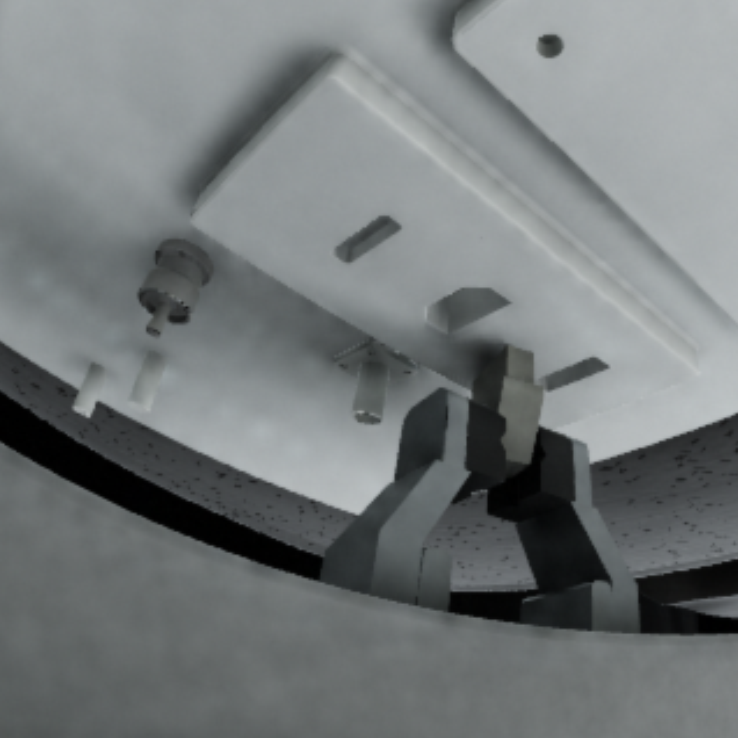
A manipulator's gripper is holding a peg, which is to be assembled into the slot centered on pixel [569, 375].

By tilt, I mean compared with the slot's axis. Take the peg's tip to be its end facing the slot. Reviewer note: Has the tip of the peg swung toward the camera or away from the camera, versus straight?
The tip has swung 3.3° away from the camera.
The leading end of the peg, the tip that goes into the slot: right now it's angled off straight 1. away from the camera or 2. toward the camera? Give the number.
1
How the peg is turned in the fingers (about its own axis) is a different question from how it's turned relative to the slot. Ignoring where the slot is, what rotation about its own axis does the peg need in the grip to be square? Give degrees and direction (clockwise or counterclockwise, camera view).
11.5° clockwise
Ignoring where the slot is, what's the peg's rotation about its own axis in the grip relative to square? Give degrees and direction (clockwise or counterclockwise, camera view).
11.5° counterclockwise
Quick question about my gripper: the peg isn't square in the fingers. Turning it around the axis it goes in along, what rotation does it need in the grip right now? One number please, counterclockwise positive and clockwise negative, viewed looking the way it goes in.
-11.5°
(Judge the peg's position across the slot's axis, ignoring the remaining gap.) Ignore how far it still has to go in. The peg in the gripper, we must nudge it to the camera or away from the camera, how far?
Away from the camera, 8.3 mm.
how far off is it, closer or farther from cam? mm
closer, 8.3 mm
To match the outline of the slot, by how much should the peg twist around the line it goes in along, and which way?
Clockwise, 22.7°.
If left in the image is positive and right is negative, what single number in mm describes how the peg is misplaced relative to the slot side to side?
+16.1 mm
